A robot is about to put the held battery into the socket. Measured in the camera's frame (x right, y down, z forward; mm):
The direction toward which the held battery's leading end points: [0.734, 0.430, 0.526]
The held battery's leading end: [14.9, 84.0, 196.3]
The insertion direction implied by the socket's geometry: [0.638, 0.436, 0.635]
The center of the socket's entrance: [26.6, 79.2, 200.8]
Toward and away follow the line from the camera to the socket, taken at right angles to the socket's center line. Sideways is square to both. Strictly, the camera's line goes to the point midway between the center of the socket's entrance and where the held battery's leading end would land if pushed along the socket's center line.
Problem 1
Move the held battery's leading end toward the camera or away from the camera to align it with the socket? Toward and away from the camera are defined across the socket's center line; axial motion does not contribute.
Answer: toward
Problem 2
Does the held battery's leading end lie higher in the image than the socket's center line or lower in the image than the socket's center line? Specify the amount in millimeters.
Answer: lower, 9 mm
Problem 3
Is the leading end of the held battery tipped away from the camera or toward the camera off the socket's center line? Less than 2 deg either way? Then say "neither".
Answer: toward
